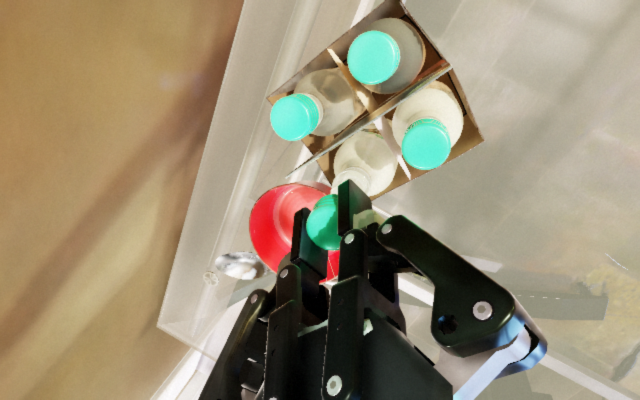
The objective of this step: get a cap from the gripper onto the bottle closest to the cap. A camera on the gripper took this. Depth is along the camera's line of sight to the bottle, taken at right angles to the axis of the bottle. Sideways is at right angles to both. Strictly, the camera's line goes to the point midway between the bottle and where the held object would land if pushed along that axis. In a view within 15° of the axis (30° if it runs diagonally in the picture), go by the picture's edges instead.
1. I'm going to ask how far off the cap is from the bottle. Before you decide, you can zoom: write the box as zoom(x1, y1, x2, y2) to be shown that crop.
zoom(280, 180, 380, 280)
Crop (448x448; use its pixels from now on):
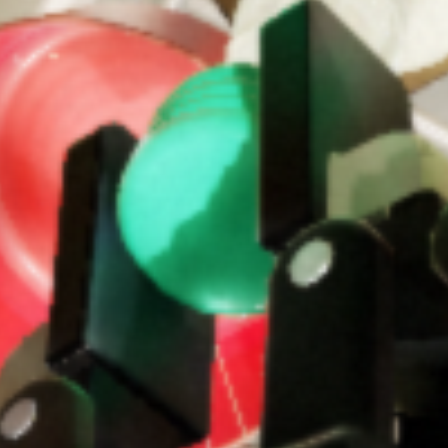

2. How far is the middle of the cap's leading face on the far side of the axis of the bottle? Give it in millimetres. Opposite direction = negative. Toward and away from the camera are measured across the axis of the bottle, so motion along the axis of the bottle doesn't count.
0

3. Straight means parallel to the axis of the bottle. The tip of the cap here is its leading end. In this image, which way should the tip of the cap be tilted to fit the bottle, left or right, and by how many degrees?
Right, 4 degrees

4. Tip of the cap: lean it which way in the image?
Right
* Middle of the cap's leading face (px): (252, 155)
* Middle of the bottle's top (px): (292, 82)
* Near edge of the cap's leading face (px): (300, 73)
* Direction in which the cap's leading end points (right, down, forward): [0.23, -0.42, 0.88]
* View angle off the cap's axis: 29 degrees
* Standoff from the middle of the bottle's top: 25 mm
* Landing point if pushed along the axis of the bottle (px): (295, 82)
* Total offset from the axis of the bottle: 0 mm
